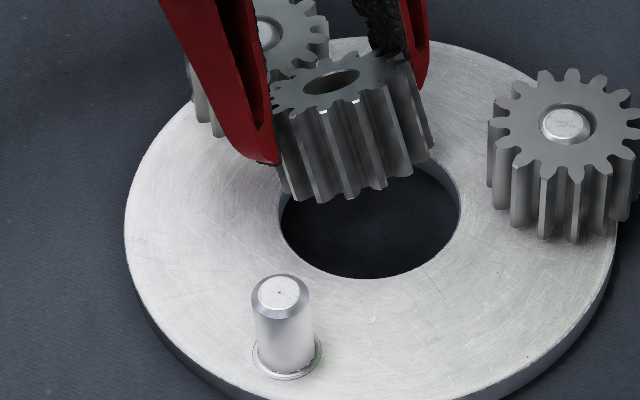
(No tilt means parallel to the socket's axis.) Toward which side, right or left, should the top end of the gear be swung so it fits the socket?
right
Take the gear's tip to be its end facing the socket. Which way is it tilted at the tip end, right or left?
right
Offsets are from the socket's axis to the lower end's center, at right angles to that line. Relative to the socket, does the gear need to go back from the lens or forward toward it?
Back from the lens, 3.2 mm.
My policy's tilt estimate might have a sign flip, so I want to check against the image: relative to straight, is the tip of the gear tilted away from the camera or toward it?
The tip is tilted toward the camera.
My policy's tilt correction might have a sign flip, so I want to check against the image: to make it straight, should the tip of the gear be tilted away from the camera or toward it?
The tip should be tilted away from the camera.
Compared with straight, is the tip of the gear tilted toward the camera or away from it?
The tip is tilted 26° toward the camera.
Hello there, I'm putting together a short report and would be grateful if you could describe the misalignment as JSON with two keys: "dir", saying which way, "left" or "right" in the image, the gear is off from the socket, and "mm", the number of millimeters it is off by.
{"dir": "left", "mm": 2.1}
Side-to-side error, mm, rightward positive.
-2.1 mm
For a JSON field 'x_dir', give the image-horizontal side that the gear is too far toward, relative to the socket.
left
